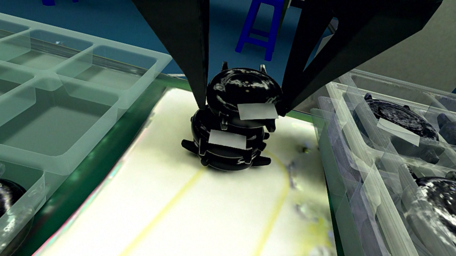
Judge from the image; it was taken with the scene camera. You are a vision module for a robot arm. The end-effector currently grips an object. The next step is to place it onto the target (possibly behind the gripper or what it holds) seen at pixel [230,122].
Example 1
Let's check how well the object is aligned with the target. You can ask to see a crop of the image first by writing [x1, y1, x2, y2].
[160, 50, 300, 190]
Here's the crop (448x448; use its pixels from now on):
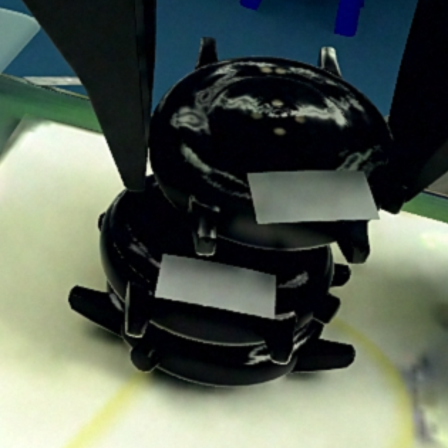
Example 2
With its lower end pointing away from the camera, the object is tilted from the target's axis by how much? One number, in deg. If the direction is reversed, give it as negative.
11
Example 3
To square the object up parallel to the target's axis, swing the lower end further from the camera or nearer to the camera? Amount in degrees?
11° nearer
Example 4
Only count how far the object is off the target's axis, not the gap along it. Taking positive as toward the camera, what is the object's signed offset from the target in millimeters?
-11.5 mm
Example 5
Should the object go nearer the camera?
Yes
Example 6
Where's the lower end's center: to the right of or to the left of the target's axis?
right
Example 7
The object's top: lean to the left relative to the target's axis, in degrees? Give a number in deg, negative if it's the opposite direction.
3
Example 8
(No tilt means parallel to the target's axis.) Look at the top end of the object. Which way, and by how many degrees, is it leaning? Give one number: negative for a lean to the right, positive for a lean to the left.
+3°
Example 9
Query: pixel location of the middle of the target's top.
(224, 232)
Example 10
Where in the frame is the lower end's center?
(268, 166)
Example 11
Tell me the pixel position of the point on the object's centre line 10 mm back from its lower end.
(276, 125)
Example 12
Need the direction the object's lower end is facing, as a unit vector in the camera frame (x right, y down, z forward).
[-0.10, 0.64, 0.76]
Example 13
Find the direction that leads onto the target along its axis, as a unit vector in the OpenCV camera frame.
[-0.19, 0.76, 0.62]
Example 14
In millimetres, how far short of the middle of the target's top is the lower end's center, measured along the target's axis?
8.9 mm
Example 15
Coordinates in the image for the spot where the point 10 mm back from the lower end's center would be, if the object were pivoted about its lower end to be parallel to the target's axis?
(281, 120)
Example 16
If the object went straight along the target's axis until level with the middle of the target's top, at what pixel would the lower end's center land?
(257, 204)
